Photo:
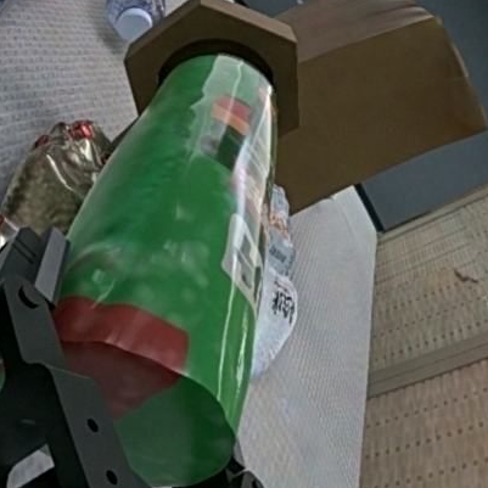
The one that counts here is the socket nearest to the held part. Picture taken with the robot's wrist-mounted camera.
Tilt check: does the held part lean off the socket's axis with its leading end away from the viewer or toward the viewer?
away
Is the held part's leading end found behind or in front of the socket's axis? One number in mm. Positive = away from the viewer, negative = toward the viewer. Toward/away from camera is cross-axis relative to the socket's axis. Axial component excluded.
-3.4
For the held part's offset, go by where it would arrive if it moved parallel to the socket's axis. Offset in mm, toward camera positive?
3.4 mm
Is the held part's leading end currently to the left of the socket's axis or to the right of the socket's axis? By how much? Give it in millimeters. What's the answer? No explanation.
0.4 mm right
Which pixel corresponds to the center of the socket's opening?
[216, 93]
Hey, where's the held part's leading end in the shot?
[217, 110]
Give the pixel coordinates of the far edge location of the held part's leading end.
[217, 162]
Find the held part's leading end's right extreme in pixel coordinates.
[278, 114]
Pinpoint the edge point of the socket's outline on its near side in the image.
[214, 38]
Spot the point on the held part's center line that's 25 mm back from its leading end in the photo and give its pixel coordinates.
[210, 127]
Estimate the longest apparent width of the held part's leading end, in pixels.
122
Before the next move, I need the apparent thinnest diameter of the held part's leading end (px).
108
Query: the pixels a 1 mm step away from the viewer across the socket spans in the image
1.4
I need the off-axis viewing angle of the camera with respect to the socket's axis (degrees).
28
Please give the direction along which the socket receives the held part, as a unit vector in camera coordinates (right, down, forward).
[0.09, -0.81, 0.58]
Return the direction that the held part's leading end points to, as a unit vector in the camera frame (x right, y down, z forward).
[0.24, -0.71, 0.66]
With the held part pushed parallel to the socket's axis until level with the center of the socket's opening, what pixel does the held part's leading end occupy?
[216, 88]
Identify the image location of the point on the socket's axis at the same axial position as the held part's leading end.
[216, 115]
